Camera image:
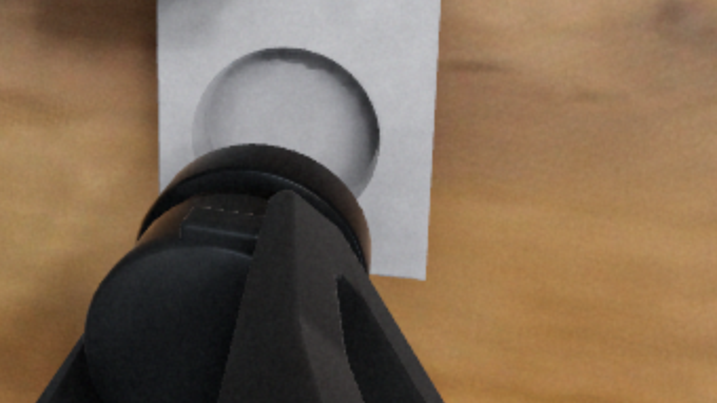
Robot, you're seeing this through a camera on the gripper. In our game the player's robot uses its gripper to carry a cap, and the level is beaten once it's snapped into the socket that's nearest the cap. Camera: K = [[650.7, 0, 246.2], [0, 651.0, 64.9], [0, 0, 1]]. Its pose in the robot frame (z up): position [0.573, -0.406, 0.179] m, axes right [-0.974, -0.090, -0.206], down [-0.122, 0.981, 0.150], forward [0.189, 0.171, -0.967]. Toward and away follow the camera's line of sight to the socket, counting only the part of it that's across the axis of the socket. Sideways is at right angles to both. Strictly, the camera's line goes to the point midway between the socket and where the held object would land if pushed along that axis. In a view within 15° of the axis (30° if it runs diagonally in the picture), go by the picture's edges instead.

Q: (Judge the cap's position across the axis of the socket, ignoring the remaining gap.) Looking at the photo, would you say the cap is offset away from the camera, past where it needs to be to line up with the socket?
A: Yes
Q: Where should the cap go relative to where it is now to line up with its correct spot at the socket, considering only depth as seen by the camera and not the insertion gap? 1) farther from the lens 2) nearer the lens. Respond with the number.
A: 2
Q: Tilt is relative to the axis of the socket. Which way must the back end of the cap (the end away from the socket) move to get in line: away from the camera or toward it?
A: Toward it
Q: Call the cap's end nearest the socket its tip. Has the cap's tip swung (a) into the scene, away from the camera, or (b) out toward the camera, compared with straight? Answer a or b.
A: b
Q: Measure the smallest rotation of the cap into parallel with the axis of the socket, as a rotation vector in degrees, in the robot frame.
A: [6, 2, 0]
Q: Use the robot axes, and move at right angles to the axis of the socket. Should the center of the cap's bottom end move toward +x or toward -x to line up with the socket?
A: +x
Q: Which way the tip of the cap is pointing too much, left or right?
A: It points too much to the left.
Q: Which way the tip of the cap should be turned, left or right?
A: It should be turned to the right.
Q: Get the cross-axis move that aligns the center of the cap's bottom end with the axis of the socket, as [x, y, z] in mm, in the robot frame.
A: [1.1, -13.5, 0.0]
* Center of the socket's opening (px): (283, 140)
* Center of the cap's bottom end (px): (259, 244)
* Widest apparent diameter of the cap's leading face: 220 px
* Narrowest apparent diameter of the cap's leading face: 192 px
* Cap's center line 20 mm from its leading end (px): (239, 305)
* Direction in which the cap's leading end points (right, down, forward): [0.19, -0.26, 0.95]
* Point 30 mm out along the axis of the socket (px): (259, 179)
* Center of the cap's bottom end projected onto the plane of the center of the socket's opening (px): (282, 193)
